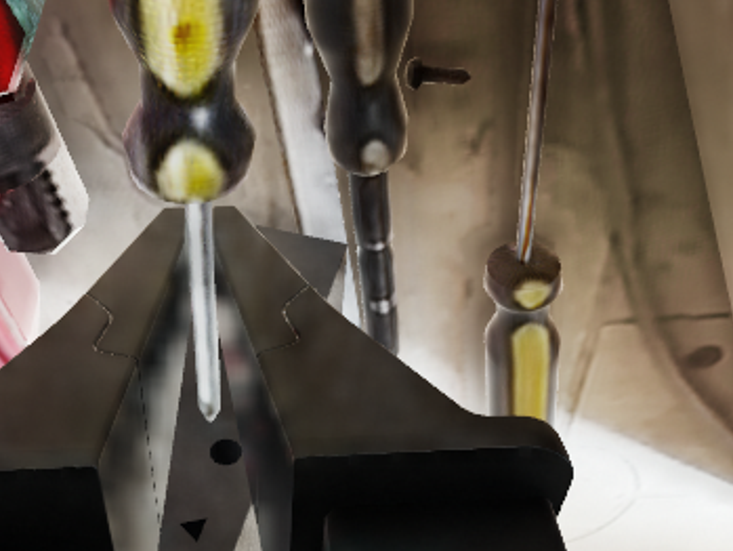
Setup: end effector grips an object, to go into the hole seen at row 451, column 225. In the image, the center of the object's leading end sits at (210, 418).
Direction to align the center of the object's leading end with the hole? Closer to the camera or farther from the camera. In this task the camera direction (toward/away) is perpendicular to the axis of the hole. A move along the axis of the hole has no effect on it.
Closer
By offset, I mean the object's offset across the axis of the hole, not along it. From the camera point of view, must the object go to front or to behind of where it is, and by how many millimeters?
To front, 8.4 mm
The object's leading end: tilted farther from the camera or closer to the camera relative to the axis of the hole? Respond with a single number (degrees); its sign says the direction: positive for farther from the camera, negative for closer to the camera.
1
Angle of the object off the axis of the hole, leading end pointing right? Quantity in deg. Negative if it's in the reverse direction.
-1
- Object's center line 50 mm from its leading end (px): (205, 239)
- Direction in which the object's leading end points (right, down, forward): [-0.02, 0.73, 0.69]
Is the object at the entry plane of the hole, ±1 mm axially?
Yes
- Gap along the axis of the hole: 0.1 mm
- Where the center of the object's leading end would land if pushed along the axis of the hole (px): (210, 418)
